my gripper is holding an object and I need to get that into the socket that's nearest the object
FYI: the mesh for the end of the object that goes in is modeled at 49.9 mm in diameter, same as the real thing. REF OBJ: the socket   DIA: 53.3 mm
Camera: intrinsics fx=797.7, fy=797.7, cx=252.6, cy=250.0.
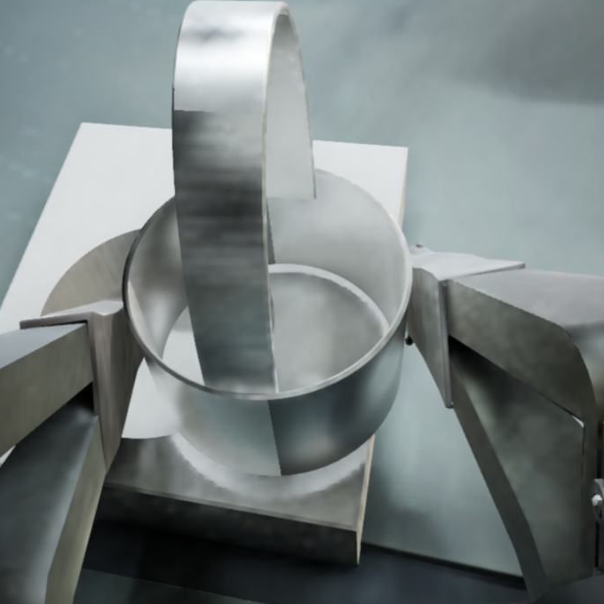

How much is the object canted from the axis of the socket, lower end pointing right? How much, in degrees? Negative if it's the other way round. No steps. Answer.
-2
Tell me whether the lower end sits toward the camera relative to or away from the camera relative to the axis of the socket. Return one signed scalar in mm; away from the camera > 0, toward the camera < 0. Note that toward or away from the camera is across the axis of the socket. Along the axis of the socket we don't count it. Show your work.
Lower end at (278, 358), socket at (153, 322)
Gap along the axis ≈ 3.5 mm
Pushed straight in, it lands at (279, 366)
Its miss has a component of 81.1 px toward the camera
Scale that way ≈ 4.07 px/mm
Offset = 81.1 / 4.07 = 19.9 mm
Answer: -19.9
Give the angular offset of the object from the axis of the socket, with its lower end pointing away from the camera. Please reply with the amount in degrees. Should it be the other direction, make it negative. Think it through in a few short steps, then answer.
If it were straight, the object would be seen about 27° from end-on
It's seen about 30° from end-on
Its top leans 30 - 27 = 3° away from the camera, so its lower end points toward the camera
Answer: -3
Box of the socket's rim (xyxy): [35, 225, 273, 437]
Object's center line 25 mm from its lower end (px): (267, 289)
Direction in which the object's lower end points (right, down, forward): [0.10, 0.61, 0.79]
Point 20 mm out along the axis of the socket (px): (132, 273)
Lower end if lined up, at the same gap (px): (150, 314)
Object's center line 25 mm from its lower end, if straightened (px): (265, 294)
